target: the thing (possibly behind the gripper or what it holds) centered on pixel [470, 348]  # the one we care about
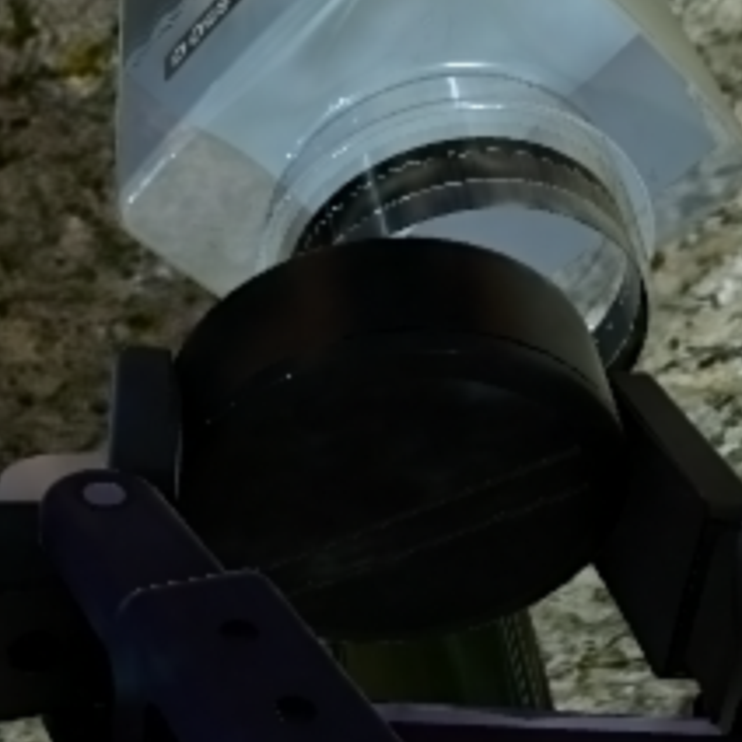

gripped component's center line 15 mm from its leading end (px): (389, 489)
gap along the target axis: 9.9 mm
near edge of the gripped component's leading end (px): (333, 240)
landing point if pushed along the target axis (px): (366, 351)
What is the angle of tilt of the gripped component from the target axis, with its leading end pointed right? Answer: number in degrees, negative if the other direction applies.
+1
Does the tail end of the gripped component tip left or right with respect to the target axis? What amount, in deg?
left, 1 deg
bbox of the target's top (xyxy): [287, 195, 660, 473]
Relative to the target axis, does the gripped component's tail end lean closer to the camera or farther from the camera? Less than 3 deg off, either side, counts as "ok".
ok
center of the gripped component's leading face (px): (376, 402)
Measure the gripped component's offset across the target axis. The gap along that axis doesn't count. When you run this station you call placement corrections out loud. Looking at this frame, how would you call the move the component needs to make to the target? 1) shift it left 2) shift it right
2
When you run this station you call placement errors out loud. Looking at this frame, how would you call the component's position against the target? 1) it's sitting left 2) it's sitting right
1
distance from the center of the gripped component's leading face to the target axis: 13.8 mm
